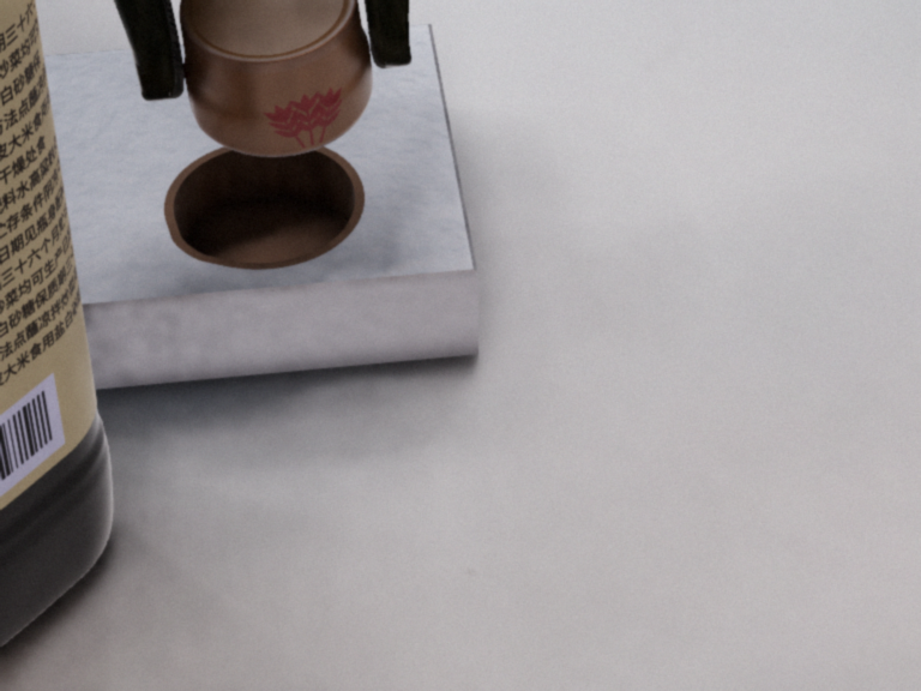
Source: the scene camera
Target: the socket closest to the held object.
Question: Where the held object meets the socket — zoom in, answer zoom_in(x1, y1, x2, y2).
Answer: zoom_in(0, 0, 400, 400)
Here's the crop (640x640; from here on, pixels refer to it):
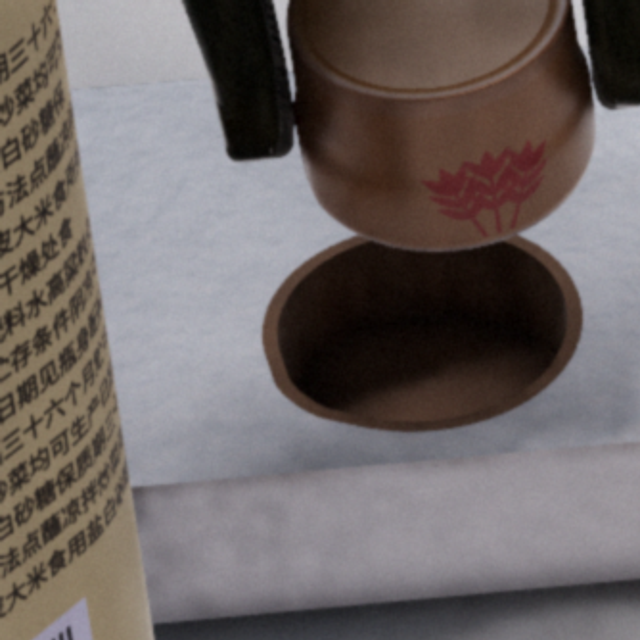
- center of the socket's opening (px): (420, 324)
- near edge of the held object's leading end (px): (460, 256)
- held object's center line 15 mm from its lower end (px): (435, 54)
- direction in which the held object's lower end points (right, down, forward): [0.06, 0.66, 0.75]
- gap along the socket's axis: 26.7 mm
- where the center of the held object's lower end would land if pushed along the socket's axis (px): (463, 331)

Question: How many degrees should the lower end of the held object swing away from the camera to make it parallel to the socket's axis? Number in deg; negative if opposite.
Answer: -5

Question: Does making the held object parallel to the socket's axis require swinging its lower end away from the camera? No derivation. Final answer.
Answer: no

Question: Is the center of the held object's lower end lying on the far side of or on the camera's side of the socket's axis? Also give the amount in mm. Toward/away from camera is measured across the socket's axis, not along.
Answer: 2.0 mm to the camera's side

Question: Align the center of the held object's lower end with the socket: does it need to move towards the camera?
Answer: no

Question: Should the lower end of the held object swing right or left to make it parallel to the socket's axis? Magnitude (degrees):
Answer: 3° left
